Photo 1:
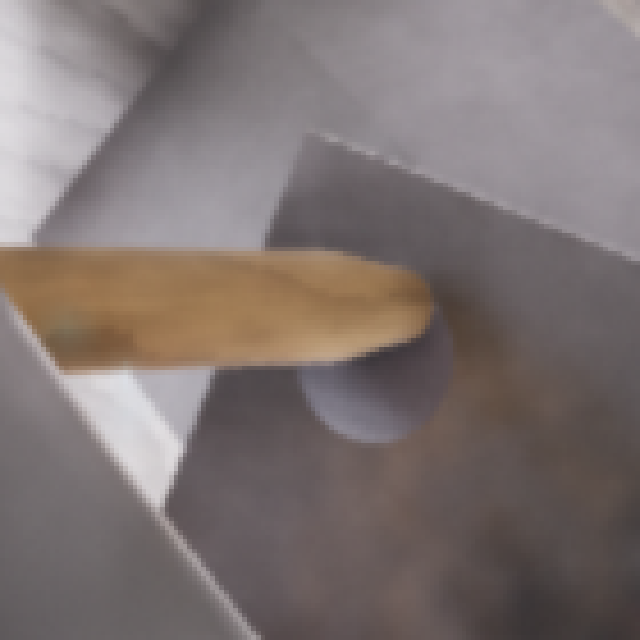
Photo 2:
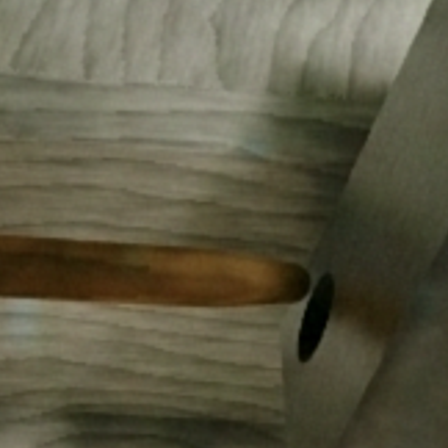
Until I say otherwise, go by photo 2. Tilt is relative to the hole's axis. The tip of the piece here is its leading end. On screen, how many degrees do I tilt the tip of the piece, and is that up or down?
13.4°, down
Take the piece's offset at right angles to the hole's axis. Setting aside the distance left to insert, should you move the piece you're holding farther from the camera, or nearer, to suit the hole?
Nearer
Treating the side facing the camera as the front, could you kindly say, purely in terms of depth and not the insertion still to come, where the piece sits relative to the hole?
Behind it
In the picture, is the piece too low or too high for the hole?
It's too high in the picture.
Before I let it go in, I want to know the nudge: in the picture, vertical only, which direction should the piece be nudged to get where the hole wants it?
Down
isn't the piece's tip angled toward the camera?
no
